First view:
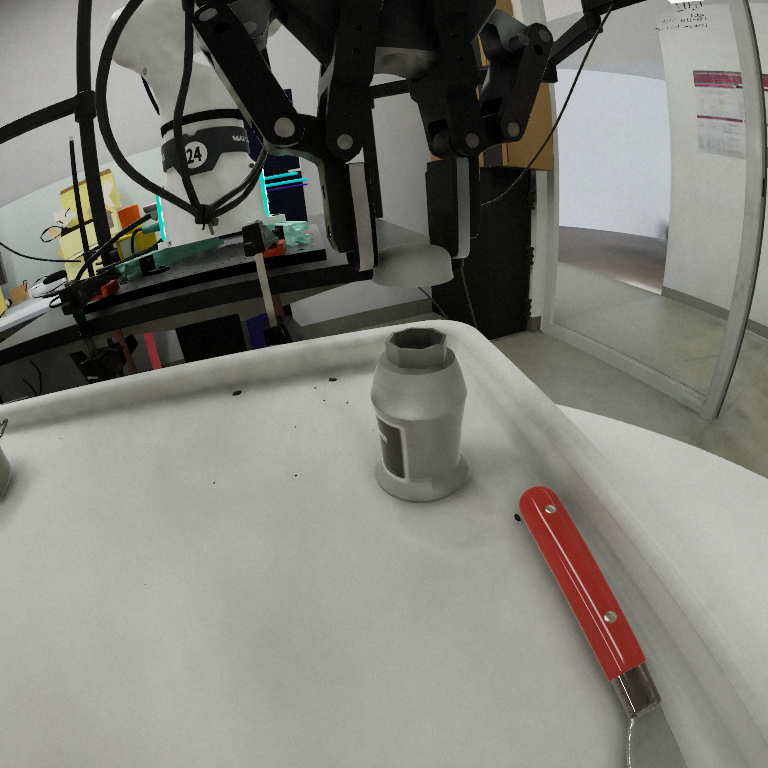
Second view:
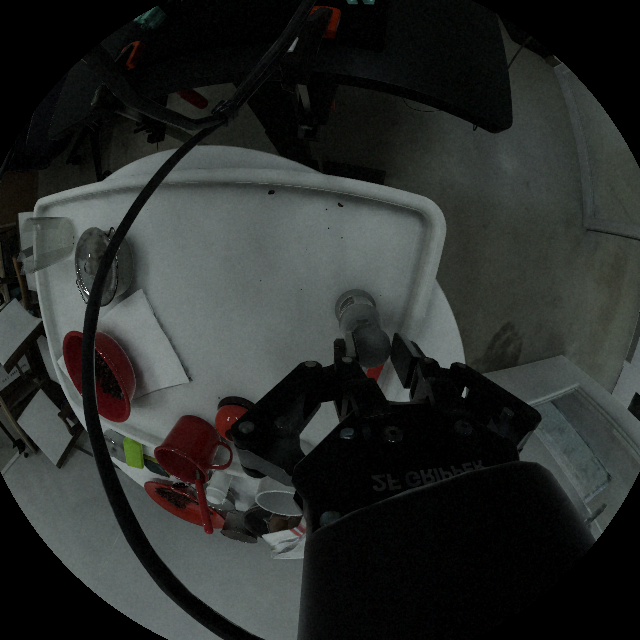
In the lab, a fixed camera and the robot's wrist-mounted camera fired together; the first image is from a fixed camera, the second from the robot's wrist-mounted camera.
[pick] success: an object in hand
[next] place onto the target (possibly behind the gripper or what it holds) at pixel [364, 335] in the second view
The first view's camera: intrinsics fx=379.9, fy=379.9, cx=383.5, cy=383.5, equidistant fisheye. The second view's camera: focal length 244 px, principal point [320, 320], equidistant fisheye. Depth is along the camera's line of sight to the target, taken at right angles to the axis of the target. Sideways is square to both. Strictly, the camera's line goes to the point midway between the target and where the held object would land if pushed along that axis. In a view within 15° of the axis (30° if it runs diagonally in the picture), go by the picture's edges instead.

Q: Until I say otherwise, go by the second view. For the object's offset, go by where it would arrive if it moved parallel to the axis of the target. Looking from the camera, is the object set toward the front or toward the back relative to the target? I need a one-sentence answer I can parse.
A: It is set toward the front.
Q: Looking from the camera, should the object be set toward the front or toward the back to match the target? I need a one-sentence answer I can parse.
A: It should be set toward the back.
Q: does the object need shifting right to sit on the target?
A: no
